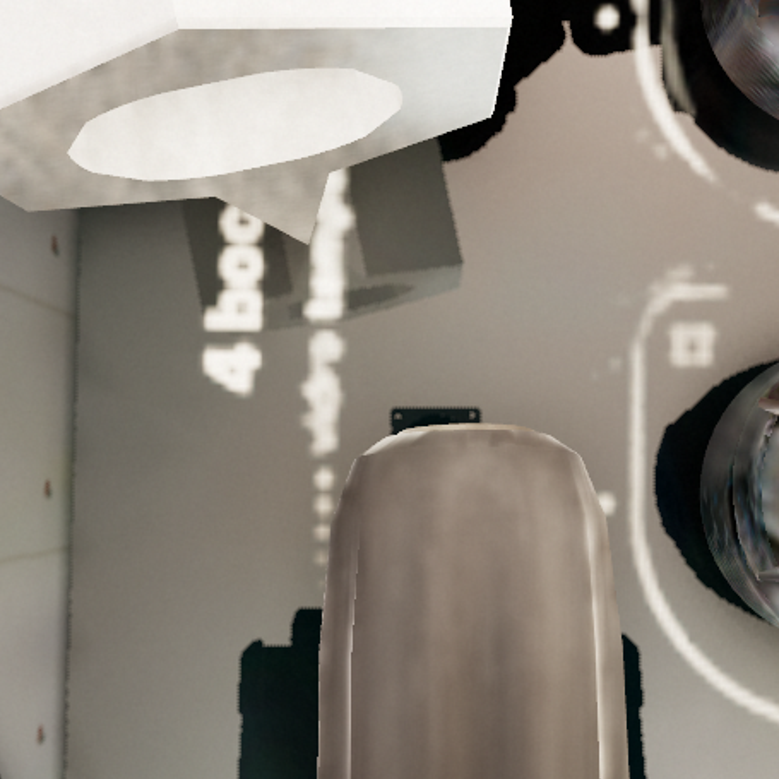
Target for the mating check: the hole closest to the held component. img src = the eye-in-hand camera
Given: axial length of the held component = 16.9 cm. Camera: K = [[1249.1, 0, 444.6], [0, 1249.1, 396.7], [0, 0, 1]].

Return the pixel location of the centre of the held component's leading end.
(466, 432)
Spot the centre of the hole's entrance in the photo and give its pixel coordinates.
(239, 130)
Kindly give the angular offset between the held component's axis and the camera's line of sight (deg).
83°
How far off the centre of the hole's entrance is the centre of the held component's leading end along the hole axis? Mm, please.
29 mm
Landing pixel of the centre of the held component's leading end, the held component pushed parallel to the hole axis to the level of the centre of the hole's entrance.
(399, 112)
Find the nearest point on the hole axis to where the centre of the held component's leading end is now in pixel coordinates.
(308, 465)
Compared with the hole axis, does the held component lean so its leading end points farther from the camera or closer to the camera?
farther
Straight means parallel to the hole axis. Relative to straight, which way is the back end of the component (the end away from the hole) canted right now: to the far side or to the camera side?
Camera side
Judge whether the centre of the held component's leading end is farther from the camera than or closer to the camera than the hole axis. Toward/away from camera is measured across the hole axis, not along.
farther
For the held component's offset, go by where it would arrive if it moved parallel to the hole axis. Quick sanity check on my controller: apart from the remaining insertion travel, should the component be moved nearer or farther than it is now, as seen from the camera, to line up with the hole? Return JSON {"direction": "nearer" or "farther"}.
{"direction": "nearer"}
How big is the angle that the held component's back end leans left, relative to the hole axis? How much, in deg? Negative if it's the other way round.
11
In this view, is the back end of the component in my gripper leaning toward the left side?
Yes
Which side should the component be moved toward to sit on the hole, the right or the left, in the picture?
left
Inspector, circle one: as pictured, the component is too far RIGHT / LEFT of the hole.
Right
